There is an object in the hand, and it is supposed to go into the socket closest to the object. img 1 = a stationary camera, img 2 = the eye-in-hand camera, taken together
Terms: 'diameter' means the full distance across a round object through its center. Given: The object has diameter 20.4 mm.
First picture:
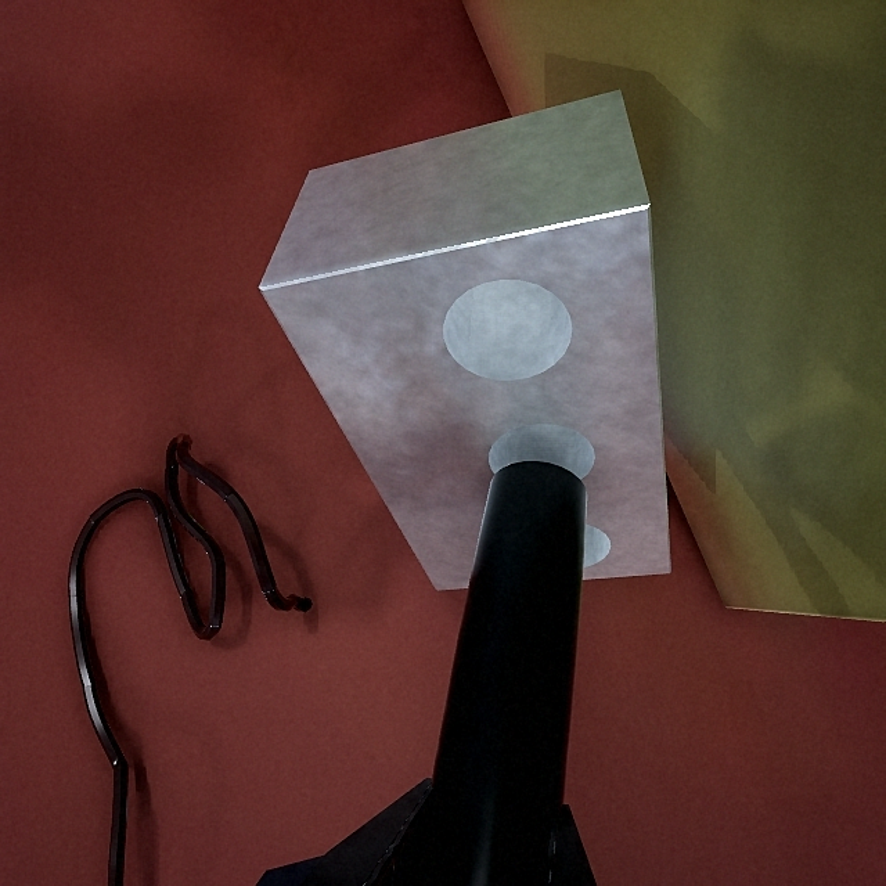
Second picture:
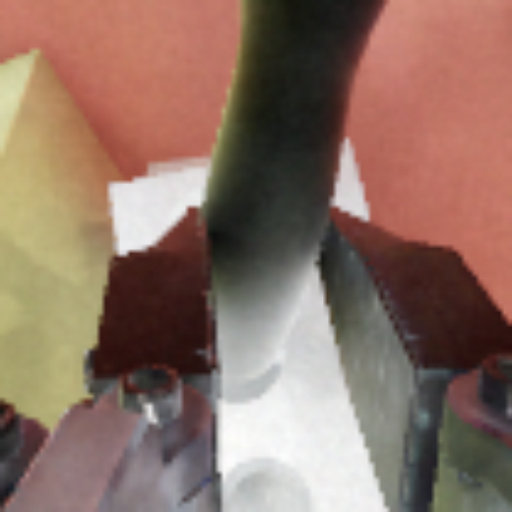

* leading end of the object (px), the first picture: x=538, y=488
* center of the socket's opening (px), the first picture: x=541, y=459
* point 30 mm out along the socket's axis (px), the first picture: x=545, y=591
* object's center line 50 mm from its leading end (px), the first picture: x=504, y=745
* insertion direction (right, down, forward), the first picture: [0.07, -0.75, 0.65]
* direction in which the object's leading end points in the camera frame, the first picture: [0.20, -0.77, 0.60]
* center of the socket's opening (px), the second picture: x=236, y=358
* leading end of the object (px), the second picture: x=237, y=340
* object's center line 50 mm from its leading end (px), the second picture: x=253, y=260
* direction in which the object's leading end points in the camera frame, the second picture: [-0.01, 0.36, 0.93]
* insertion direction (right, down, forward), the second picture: [0.11, 0.32, 0.94]
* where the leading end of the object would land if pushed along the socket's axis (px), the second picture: x=238, y=345
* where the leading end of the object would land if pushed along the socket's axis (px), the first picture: x=538, y=468
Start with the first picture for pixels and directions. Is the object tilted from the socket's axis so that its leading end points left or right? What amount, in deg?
right, 7.4°
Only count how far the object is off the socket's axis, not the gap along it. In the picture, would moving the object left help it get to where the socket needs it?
No
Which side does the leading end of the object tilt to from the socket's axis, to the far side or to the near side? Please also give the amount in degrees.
near side, 2.0°
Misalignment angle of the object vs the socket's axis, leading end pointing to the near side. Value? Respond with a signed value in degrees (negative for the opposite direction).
2.0
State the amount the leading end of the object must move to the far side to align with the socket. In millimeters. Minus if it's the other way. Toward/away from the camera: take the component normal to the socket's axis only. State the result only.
-3.0
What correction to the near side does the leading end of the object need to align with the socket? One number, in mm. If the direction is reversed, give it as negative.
3.0
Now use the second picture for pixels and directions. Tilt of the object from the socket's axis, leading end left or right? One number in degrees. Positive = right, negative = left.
-7.4
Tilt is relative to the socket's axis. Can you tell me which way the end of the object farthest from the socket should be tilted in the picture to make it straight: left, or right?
Left
